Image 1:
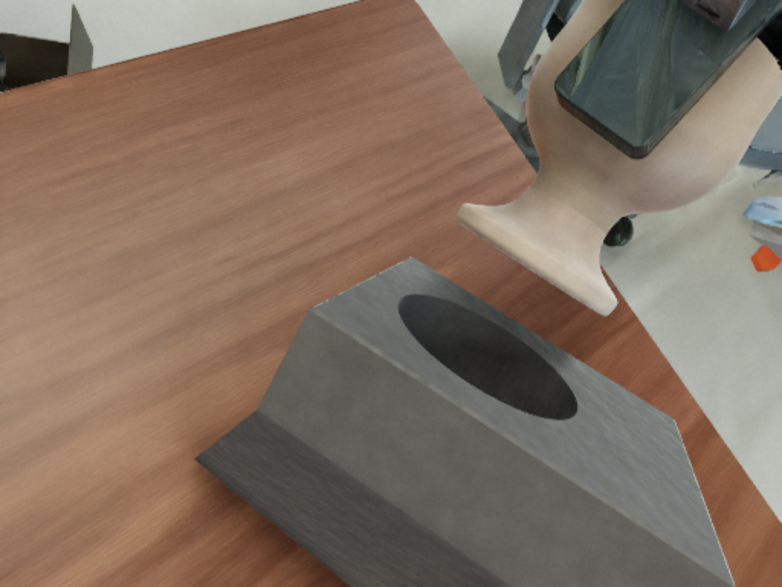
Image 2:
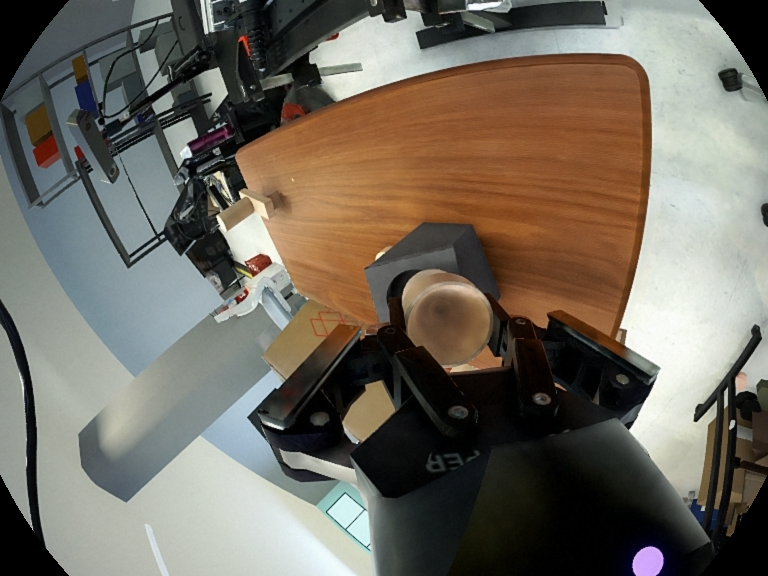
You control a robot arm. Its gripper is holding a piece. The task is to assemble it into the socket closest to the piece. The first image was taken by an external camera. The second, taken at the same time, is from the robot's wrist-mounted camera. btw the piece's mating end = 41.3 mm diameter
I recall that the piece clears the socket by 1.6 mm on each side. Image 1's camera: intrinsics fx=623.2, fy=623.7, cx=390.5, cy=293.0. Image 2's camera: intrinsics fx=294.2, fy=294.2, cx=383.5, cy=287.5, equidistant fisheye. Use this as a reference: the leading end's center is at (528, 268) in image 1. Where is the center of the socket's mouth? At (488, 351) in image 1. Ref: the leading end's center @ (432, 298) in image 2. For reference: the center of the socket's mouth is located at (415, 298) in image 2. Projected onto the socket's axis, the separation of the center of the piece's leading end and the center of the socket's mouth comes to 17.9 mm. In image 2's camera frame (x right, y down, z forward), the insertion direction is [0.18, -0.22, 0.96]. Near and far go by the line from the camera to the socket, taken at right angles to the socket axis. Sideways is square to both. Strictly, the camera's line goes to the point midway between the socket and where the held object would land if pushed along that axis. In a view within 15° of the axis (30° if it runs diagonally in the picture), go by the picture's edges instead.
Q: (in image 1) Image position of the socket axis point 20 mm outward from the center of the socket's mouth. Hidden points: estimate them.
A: (537, 274)

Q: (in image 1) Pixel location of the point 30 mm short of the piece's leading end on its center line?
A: (604, 155)

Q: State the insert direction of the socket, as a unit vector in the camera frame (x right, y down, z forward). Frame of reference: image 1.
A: [-0.47, 0.83, 0.31]

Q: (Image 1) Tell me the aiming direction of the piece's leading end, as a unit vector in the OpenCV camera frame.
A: [-0.54, 0.83, 0.14]

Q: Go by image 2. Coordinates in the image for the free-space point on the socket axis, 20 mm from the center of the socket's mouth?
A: (413, 306)

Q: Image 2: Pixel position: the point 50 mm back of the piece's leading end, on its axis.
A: (446, 321)

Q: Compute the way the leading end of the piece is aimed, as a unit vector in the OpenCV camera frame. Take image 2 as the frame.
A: [0.01, -0.21, 0.98]

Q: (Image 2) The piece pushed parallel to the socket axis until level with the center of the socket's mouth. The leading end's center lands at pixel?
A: (432, 292)

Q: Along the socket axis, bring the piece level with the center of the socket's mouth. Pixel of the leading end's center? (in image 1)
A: (488, 330)

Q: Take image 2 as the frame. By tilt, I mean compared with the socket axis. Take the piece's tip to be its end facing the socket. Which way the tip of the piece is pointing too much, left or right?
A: It points too much to the left.

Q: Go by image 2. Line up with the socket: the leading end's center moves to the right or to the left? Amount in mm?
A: Left, 12 mm

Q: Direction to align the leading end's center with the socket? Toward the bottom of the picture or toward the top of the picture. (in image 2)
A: Down

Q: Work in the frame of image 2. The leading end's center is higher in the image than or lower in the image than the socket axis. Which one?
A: Higher

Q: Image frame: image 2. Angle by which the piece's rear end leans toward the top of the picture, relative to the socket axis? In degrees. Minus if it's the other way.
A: 1
